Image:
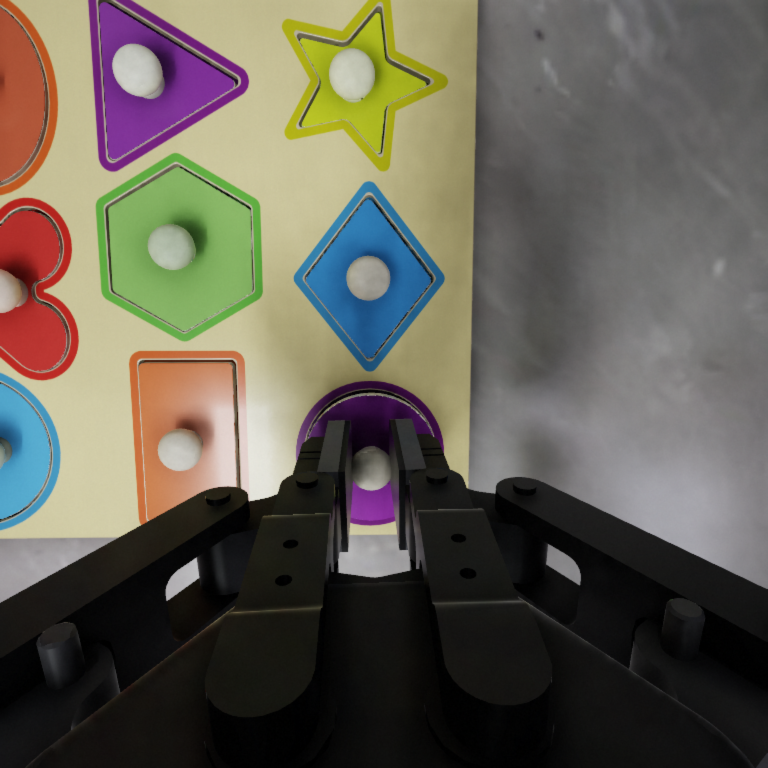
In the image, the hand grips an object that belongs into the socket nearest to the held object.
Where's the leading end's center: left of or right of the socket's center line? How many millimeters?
0 mm
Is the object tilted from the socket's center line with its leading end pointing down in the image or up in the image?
Up
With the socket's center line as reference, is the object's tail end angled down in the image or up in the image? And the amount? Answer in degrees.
5 degrees down
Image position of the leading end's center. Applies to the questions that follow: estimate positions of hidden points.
[371, 456]
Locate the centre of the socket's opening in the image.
[370, 454]
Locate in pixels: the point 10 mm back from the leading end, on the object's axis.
[371, 467]
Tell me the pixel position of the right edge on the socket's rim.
[435, 454]
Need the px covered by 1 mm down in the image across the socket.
2.9
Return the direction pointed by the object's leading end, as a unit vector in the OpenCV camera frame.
[-0.02, -0.22, 0.98]
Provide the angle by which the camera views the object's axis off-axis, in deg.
20
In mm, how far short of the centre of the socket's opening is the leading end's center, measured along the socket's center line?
Hard to tell when looking along the axis: probably 0 to 16 mm. A side view would help.
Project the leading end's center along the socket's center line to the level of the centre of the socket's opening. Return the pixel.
[371, 453]
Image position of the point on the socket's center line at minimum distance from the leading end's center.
[370, 457]
